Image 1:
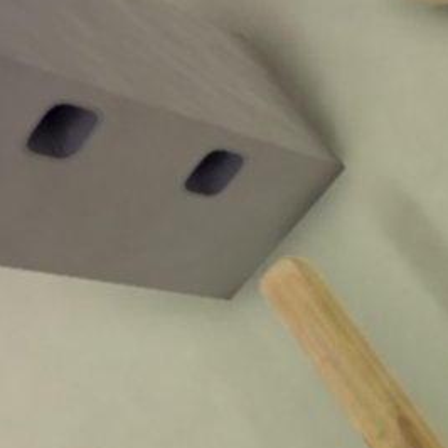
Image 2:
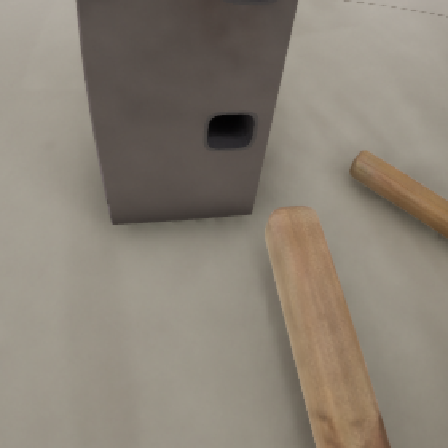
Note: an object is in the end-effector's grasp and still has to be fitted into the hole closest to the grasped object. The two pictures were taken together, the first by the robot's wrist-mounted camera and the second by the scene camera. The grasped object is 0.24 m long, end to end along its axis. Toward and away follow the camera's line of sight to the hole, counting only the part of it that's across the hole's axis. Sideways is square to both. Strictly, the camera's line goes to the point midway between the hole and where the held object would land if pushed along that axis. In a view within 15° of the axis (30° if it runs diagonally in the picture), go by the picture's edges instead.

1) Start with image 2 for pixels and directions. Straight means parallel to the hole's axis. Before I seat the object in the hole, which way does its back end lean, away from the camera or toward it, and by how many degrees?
Away from the camera, by 2 degrees.

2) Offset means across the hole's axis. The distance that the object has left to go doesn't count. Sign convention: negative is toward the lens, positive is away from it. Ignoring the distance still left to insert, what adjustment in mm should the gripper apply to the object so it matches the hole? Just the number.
5.8

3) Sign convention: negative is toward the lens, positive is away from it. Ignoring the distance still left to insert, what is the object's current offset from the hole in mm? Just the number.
-5.8

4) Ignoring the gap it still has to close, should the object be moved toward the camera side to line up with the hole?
No

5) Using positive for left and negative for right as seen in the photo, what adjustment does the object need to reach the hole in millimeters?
+5.5 mm

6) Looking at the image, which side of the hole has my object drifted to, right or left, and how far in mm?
Right, 5.5 mm

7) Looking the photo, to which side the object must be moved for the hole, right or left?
Left
